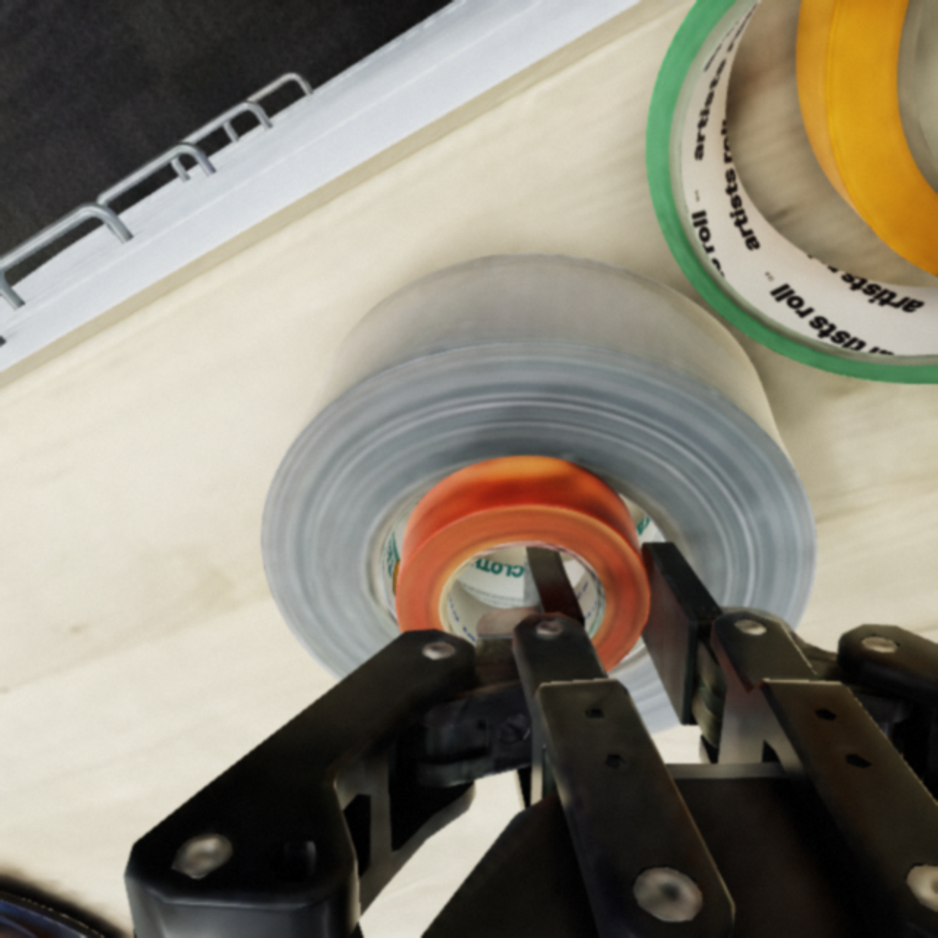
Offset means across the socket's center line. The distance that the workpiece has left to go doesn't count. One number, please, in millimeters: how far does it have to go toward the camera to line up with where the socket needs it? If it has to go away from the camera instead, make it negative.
-19 mm

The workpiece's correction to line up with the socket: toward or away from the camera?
Away

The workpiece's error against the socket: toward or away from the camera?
Toward

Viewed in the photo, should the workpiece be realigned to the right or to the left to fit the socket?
Right

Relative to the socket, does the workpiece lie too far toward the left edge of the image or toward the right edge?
It lies too far toward the left edge.

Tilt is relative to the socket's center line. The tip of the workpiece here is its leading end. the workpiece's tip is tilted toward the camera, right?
no

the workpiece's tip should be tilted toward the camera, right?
yes

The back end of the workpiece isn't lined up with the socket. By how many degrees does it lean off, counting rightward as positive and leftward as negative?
+6°

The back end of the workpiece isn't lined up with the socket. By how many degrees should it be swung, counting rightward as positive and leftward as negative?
-6°

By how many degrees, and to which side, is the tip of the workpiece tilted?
6° to the left
